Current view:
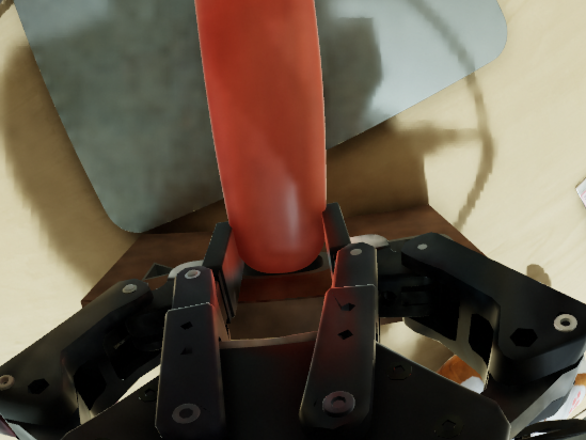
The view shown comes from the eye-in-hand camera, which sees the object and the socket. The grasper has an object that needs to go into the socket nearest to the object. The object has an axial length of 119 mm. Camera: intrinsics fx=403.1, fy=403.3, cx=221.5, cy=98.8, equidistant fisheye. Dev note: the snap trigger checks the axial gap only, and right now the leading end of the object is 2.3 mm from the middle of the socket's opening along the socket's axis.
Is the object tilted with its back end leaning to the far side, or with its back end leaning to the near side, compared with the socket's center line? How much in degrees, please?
3 deg to the near side

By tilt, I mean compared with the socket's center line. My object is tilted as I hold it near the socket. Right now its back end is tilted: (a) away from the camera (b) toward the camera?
b

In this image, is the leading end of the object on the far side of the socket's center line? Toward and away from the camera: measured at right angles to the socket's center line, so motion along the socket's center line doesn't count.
No

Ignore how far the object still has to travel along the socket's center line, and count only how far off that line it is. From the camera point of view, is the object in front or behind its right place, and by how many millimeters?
In front, 9 mm

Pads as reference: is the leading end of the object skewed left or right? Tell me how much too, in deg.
5 deg left

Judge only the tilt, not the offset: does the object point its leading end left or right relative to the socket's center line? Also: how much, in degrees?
1 deg left

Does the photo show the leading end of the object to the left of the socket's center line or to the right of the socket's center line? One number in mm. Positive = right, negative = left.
0
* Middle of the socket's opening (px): [281, 265]
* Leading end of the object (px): [282, 269]
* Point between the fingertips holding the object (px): [281, 234]
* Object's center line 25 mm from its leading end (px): [277, 213]
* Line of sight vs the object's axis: 60 deg
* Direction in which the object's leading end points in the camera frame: [0.12, 0.99, 0.09]
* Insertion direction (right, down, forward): [0.13, 0.99, 0.03]
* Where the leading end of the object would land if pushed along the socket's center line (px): [282, 273]
